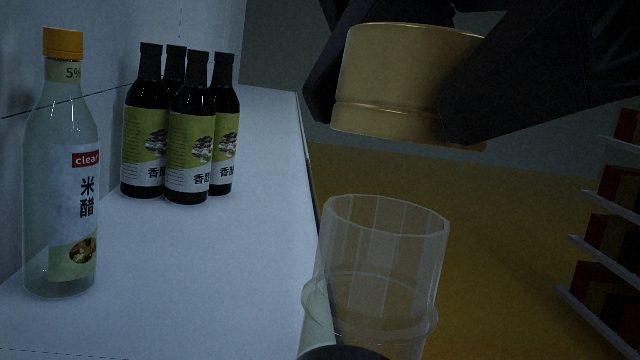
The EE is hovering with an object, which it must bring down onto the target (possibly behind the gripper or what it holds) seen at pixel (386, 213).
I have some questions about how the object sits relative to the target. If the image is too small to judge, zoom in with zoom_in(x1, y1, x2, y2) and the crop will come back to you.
zoom_in(200, 0, 510, 310)
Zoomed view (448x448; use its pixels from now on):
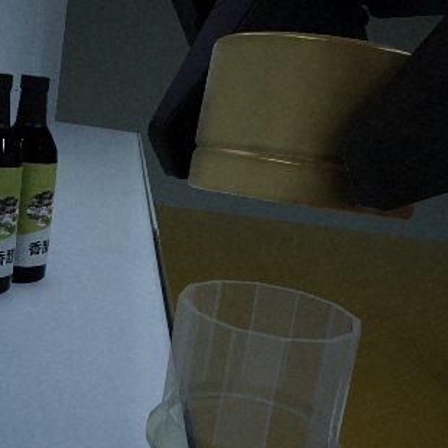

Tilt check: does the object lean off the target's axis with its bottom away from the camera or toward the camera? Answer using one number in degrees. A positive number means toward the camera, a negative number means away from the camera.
7

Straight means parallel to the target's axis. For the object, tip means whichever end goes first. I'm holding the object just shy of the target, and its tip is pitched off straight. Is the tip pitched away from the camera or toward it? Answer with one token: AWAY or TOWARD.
TOWARD

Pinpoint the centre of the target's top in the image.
(269, 308)

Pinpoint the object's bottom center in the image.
(297, 202)

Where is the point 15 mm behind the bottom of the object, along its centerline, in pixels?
(312, 112)

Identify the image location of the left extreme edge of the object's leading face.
(186, 185)

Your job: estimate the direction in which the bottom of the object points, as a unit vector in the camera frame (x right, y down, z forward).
[-0.15, 0.98, 0.12]

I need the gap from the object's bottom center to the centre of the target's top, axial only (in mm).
19.3 mm

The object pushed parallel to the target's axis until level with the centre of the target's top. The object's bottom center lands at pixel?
(277, 310)
